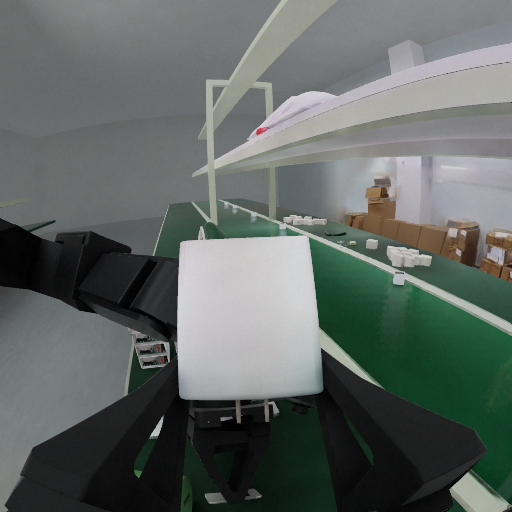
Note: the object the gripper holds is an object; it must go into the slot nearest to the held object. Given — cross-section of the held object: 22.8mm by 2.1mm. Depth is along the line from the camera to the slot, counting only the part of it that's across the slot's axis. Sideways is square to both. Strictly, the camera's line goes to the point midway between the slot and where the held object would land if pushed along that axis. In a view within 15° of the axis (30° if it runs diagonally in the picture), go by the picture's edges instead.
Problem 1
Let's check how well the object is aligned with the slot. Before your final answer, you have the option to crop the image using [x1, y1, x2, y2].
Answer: [180, 392, 300, 512]
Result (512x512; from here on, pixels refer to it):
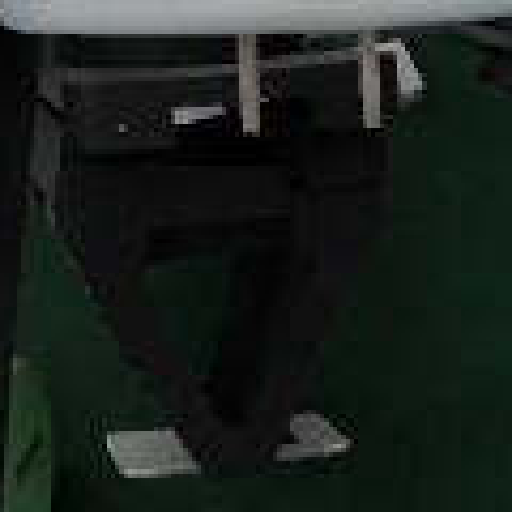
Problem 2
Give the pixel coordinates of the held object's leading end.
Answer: (113, 455)
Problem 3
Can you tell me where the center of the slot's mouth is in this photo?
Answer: (29, 457)
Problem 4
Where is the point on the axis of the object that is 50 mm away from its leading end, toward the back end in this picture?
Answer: (329, 430)
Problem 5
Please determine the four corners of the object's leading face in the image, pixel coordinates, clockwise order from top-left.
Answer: (104, 434), (123, 470), (123, 478), (104, 441)
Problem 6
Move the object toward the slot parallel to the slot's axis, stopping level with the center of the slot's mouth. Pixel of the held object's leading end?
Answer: (33, 451)
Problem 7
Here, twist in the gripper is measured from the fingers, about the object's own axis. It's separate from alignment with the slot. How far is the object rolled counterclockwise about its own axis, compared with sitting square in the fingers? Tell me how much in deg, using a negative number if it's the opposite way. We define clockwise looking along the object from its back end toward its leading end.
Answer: 1
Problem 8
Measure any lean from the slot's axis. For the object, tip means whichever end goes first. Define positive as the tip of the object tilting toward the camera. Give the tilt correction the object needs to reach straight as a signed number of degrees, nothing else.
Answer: -18
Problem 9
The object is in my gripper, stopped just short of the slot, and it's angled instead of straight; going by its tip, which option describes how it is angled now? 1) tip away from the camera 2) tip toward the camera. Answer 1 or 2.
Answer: 2
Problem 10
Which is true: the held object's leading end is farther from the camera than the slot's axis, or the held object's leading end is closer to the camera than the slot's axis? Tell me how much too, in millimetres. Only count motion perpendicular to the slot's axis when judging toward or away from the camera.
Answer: Unclear from this view: probably between 2.0 mm closer and 15.0 mm farther. A closer look or another angle would help.
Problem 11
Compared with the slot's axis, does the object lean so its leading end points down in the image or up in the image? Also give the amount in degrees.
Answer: down, 7 deg
